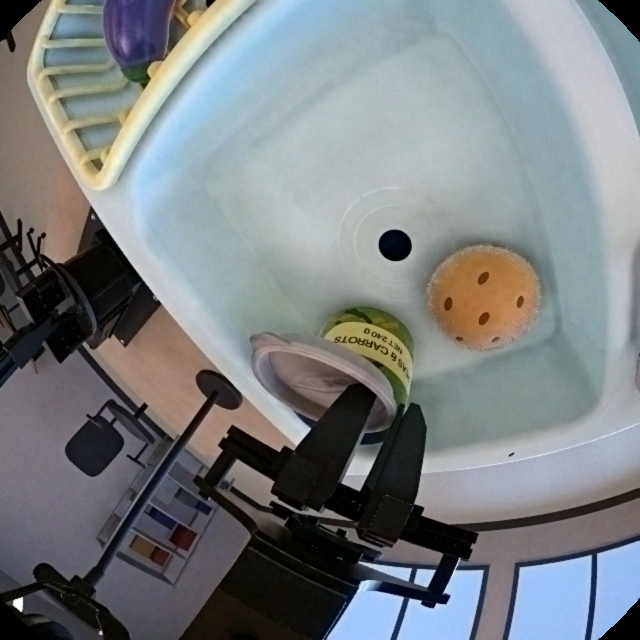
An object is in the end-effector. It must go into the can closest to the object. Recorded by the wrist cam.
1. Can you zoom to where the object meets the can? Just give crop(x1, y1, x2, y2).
crop(120, 140, 510, 530)
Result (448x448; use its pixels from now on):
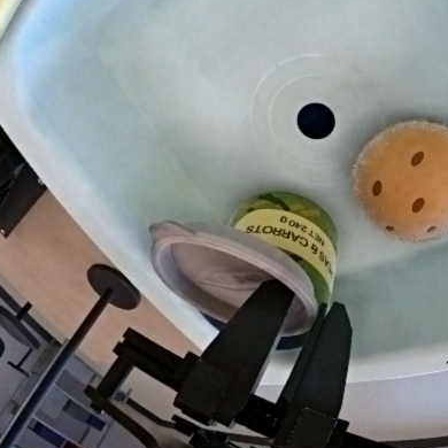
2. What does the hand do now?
Tilt the object's back end 13° to the near side, pivoting on its leading end. Move the object 13.4 mm right and 33.7 mm to the far side. Then push it straight in.
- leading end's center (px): (238,273)
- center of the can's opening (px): (257,315)
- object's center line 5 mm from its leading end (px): (233,285)
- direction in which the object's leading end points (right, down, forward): [0.38, -0.72, 0.58]
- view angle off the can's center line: 57°
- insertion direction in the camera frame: [0.33, -0.58, 0.74]
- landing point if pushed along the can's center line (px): (244,260)
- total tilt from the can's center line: 13°
